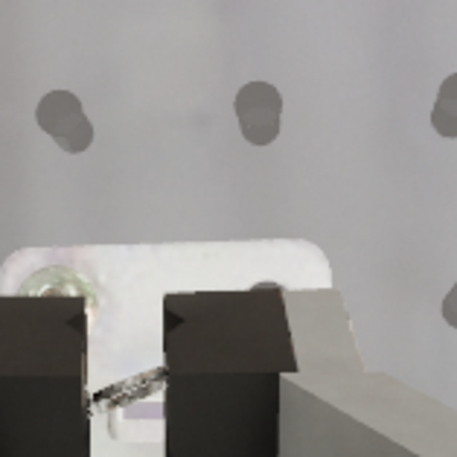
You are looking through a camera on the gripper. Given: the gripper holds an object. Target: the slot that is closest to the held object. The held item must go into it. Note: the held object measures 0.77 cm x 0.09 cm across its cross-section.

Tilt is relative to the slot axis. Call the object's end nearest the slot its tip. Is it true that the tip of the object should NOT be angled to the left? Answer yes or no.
yes

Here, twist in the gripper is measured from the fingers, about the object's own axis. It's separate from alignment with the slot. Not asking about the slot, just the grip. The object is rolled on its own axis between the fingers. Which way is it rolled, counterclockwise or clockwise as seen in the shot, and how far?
Counterclockwise, 20.4°

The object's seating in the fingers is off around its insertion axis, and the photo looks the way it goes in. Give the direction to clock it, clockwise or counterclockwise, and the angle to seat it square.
clockwise, 20.4°

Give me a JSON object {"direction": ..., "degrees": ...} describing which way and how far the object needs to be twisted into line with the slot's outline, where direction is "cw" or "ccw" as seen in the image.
{"direction": "cw", "degrees": 19.9}
